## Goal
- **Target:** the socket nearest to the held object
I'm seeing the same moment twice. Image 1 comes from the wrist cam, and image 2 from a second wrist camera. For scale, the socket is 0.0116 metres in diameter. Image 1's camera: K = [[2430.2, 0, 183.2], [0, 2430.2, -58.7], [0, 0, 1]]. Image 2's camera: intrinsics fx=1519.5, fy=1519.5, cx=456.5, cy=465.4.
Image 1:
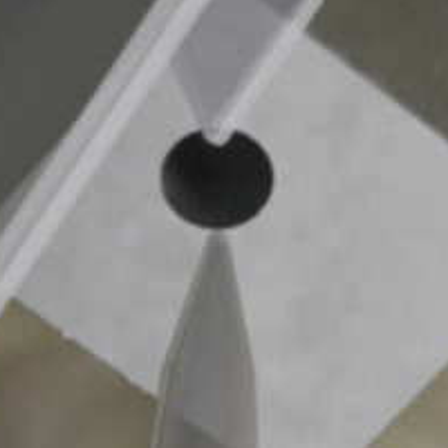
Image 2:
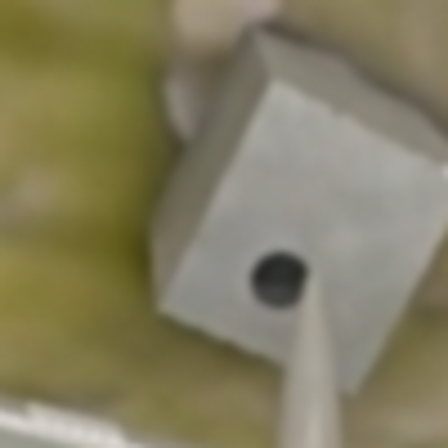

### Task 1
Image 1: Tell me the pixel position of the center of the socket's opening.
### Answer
(217, 178)
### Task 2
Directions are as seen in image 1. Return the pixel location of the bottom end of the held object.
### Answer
(217, 238)
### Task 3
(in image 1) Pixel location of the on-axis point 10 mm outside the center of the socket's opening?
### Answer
(218, 224)
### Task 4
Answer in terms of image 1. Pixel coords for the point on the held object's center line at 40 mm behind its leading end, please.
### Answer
(206, 399)
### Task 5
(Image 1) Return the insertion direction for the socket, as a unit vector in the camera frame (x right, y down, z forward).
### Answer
[0.00, -0.36, 0.93]
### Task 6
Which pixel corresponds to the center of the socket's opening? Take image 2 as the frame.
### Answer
(280, 280)
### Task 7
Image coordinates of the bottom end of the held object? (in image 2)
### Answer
(312, 275)
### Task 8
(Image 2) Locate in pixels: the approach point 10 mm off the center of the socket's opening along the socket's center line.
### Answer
(285, 298)
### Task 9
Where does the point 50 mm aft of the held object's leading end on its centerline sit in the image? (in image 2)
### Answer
(310, 396)
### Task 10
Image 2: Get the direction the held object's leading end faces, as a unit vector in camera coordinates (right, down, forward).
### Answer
[-0.08, -0.50, 0.86]
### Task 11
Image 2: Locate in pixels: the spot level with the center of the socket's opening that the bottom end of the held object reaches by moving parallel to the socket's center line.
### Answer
(311, 272)
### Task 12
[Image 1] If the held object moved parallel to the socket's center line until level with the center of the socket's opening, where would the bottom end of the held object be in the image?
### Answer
(217, 232)
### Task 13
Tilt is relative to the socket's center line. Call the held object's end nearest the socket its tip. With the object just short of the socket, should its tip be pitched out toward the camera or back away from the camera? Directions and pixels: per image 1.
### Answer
Out toward the camera
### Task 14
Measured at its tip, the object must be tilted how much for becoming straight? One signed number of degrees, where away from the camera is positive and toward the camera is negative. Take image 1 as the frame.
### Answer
-7.7°
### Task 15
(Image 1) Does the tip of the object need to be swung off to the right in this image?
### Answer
No.
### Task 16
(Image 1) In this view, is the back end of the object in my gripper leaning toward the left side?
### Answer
Yes
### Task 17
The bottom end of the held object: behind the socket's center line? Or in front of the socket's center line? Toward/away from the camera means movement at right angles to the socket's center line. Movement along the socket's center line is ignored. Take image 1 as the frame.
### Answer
Behind
